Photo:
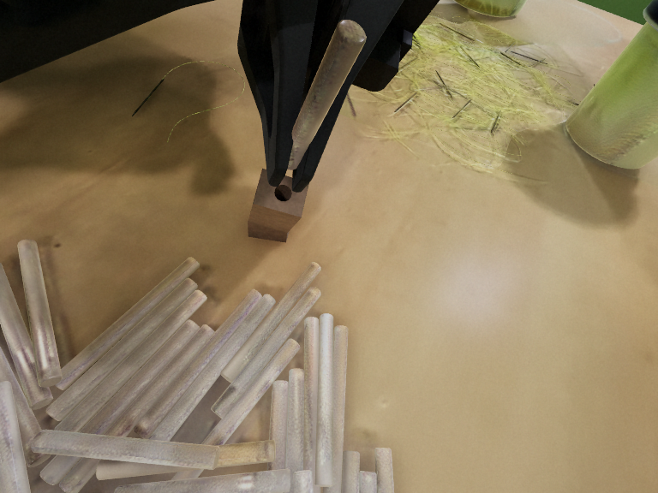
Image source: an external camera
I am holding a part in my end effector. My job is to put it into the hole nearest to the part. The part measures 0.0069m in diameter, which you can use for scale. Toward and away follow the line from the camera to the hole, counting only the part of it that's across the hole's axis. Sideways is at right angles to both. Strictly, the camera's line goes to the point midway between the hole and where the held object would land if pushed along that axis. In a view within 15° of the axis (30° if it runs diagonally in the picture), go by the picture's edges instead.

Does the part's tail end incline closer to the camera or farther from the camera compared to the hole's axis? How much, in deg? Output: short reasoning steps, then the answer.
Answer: If it were straight, the part would be seen about 25° from end-on
It's seen about 35° from end-on
Its tail end leans 35 - 25 = 10° farther from the camera, so its leading end points closer to the camera
So: 10° farther

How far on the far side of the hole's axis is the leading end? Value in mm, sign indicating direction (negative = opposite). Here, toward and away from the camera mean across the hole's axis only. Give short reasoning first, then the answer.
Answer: Leading end at (289, 162), hole at (283, 193)
Gap along the axis ≈ 28.3 mm
Pushed straight in, it lands at (277, 187)
Its miss has a component of 2.6 px farther from the camera
Scale that way ≈ 2.17 px/mm
Offset = 2.6 / 2.17 = 1.2 mm
So: 1.2
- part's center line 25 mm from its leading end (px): (311, 116)
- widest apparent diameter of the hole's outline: 18 px
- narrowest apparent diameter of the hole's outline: 16 px
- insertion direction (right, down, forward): [-0.29, 0.15, 0.95]
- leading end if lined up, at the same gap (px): (295, 169)
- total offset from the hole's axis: 3.4 mm
